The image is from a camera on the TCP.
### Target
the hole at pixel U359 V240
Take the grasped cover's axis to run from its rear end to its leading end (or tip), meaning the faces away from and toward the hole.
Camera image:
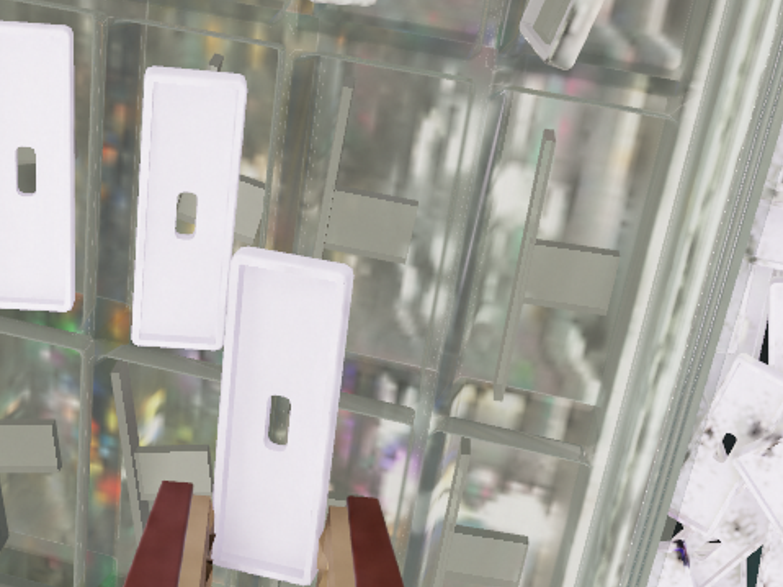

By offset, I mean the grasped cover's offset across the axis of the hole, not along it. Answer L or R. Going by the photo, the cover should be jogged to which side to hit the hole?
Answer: R
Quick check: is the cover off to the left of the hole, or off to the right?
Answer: It's off to the left.
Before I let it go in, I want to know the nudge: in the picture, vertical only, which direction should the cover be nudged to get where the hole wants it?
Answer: Up
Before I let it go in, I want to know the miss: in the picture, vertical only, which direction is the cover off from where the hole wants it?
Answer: Down
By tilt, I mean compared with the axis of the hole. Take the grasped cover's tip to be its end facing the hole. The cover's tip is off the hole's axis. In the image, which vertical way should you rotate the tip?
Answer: Up
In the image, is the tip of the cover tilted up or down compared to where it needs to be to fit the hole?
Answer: down
